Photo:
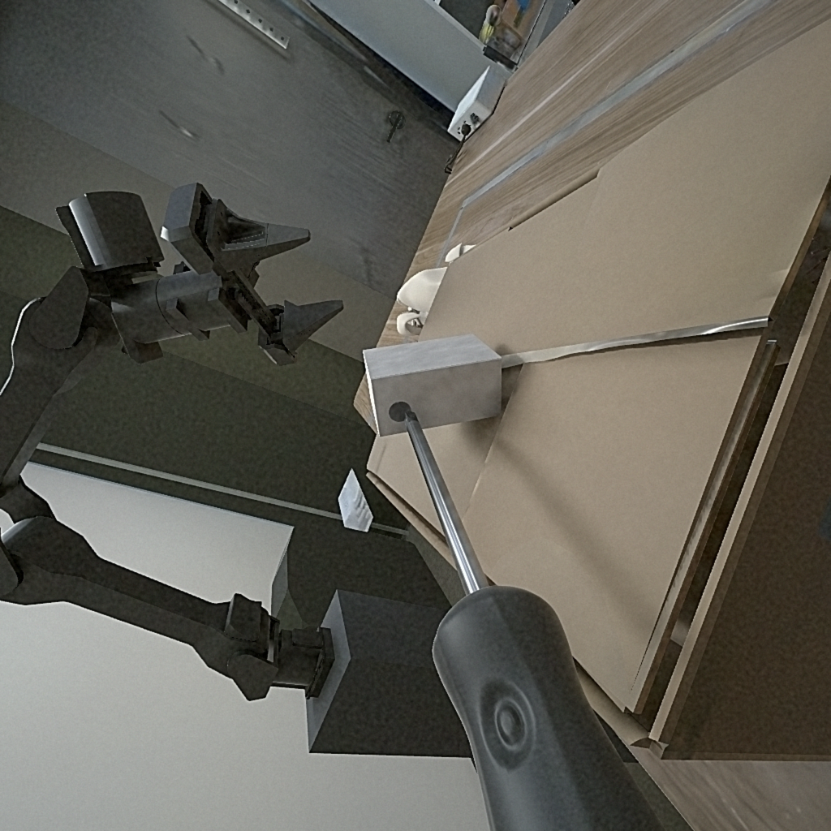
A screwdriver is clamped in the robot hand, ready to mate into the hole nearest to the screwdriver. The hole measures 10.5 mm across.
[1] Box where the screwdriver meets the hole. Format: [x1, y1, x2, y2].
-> [350, 350, 450, 450]
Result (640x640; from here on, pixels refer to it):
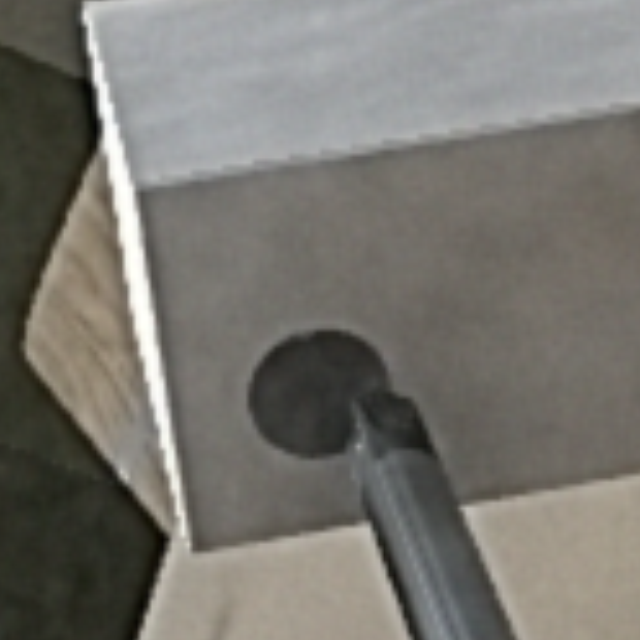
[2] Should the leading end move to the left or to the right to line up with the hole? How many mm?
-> 3.2 mm left
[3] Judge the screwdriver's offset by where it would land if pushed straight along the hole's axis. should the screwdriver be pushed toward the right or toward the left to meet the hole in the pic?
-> toward the left
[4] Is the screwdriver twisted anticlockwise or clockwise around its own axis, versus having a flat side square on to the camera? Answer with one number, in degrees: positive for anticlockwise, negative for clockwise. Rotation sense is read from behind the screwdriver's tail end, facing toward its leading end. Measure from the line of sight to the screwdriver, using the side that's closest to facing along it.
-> -25
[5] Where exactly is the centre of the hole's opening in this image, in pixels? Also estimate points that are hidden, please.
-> (319,394)
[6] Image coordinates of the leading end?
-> (368,397)
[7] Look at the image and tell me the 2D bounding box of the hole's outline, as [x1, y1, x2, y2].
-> [248, 328, 390, 458]
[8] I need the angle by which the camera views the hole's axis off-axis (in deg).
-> 28
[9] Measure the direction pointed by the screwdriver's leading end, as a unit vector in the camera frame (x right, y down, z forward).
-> [-0.19, -0.44, 0.88]
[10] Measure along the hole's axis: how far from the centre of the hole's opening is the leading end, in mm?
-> 3.0 mm
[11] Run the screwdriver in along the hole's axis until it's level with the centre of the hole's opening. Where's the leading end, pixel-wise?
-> (361,379)
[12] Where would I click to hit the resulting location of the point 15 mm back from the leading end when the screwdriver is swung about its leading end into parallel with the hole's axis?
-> (408,495)
